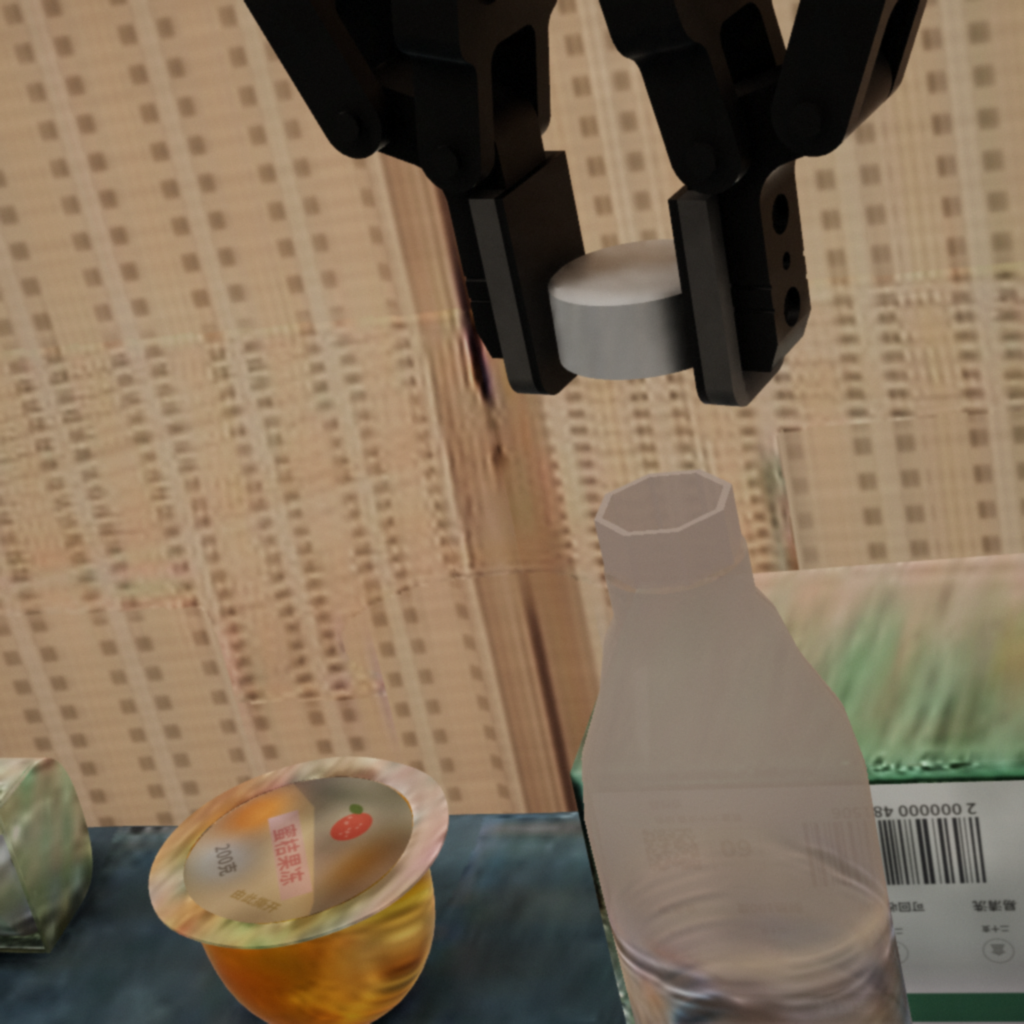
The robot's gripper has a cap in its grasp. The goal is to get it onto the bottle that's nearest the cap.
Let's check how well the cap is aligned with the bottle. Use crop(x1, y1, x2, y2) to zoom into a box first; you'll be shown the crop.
crop(490, 200, 920, 630)
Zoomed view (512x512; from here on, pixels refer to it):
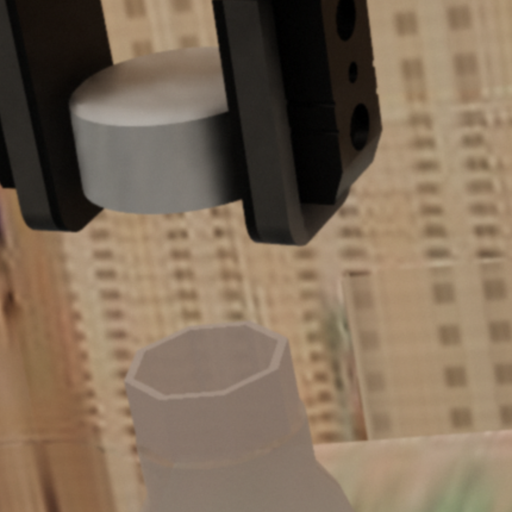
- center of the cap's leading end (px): [187, 172]
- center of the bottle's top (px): [205, 359]
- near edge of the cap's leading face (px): [196, 210]
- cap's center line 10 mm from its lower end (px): [178, 107]
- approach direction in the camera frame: [0.21, 0.88, 0.43]
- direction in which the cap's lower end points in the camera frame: [0.16, 0.90, 0.41]
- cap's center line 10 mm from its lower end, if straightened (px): [174, 108]
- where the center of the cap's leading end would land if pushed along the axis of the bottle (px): [225, 356]

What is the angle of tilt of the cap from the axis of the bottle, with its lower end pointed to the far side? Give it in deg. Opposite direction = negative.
-1.6

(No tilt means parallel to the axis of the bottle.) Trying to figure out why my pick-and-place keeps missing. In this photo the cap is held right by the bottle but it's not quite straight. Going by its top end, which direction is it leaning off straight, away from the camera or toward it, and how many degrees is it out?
Away from the camera, 1.6°

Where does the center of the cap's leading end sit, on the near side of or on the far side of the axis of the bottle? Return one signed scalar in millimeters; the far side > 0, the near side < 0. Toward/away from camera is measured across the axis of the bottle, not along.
-0.1

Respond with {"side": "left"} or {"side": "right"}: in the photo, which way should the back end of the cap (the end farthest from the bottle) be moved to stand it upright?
{"side": "left"}

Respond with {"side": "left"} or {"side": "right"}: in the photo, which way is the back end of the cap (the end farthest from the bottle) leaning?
{"side": "right"}

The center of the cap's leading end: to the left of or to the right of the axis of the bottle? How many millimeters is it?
right, 2.9 mm

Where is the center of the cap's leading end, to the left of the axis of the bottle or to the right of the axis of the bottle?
right
